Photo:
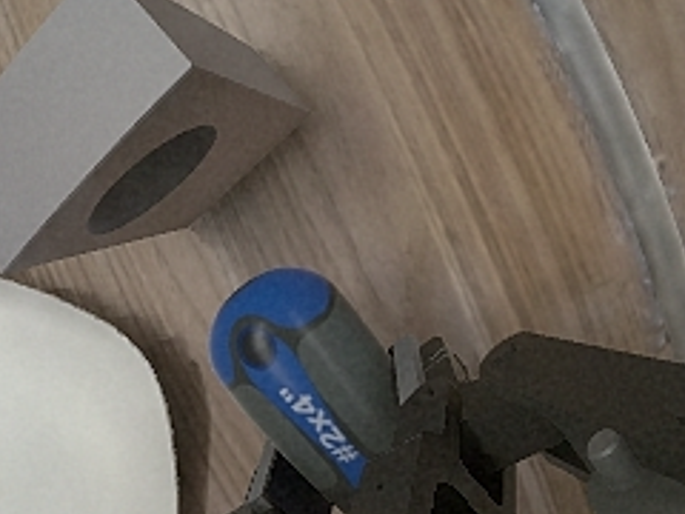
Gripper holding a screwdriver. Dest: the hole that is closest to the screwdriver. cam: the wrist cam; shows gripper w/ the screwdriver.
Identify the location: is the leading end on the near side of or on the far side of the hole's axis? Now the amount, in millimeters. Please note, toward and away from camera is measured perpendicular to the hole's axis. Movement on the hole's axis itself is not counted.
Can't tell exactly from this view: somewhere between 8.0 mm to the near side and 4.0 mm to the far side. I'd look again from closer, or from another side.
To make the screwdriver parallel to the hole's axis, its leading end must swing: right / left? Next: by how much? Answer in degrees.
left, 1°
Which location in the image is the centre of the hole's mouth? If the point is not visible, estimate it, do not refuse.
[152, 181]
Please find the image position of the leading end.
[240, 286]
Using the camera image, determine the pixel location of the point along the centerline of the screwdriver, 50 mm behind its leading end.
[364, 440]
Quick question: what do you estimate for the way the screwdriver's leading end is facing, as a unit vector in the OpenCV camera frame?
[-0.62, -0.77, 0.11]
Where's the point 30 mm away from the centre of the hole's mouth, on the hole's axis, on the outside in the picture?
[224, 269]
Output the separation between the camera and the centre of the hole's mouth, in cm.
16.5 cm
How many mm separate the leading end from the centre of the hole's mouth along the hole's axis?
36.2 mm
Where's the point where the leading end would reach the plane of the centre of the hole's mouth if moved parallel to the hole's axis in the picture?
[152, 178]
